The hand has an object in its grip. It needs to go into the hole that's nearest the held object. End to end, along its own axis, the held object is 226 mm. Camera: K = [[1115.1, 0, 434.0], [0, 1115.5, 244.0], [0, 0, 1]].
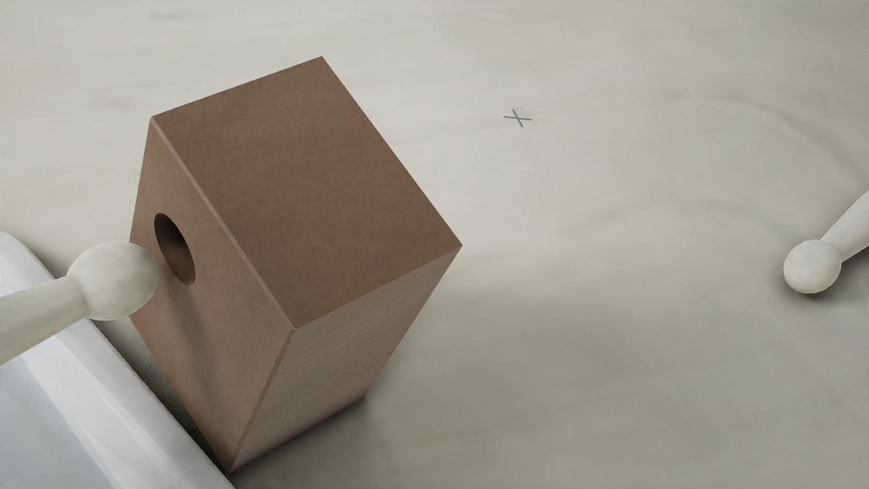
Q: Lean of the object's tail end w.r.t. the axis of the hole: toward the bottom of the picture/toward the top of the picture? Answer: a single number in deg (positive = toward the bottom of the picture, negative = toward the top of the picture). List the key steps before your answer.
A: Leading end at (154, 262)
20 mm back along its center line: (62, 302)
If it were straight, that would be at (61, 302)
The difference has a component of 0.8 px toward the bottom of the picture
At about 5.19 px/mm, that's 0.8 / 5.19 = 0.2 mm
Its tail end leans asin(0.2 / 20) = 1° that way, so its leading end points toward the top of the picture
Answer: 1
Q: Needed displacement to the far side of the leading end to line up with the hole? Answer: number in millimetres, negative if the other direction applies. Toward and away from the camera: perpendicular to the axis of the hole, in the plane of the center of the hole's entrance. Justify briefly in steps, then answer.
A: Leading end at (154, 262), hole at (174, 249)
Gap along the axis ≈ 3.1 mm
Pushed straight in, it lands at (167, 256)
Its miss has a component of 9.2 px to the far side
Scale that way ≈ 1.69 px/mm
Offset = 9.2 / 1.69 = 5.4 mm
Answer: -5.4
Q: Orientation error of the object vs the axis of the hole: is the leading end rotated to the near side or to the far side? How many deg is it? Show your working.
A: Leading end at (154, 262)
20 mm back along its center line: (62, 302)
If it were straight, that would be at (61, 302)
The difference has a component of 0.2 px to the near side
At about 1.3 px/mm, that's 0.2 / 1.3 = 0.2 mm
Its tail end leans asin(0.2 / 20) = 1° that way, so its leading end points to the far side
Answer: Far side, 1°
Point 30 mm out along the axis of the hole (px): (31, 311)
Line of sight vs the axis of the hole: 70°
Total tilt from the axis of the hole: 1°
